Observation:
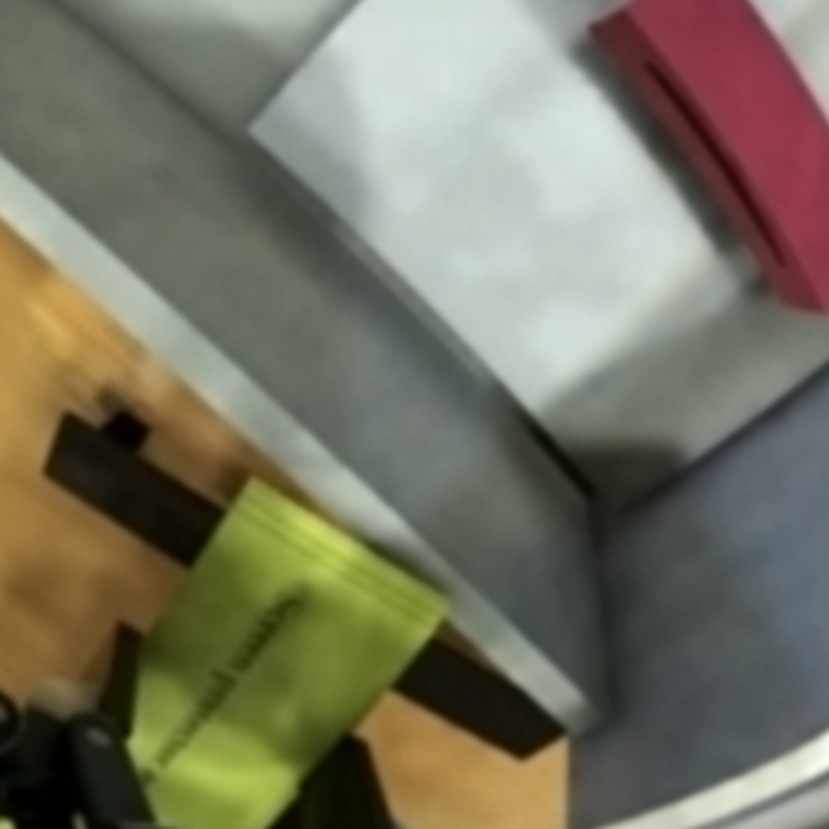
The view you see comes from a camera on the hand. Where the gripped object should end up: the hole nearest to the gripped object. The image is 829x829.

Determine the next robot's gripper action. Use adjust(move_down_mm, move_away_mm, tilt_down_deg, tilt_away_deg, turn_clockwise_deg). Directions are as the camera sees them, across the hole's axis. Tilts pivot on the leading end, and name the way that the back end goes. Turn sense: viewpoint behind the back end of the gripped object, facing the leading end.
adjust(0.9, 0.7, -12, 0, 0)
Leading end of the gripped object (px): (360, 543)
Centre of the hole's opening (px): (725, 167)
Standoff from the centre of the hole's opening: 124.9 mm
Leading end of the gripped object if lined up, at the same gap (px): (363, 545)
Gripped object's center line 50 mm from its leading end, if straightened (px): (204, 676)
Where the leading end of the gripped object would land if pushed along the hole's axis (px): (724, 163)
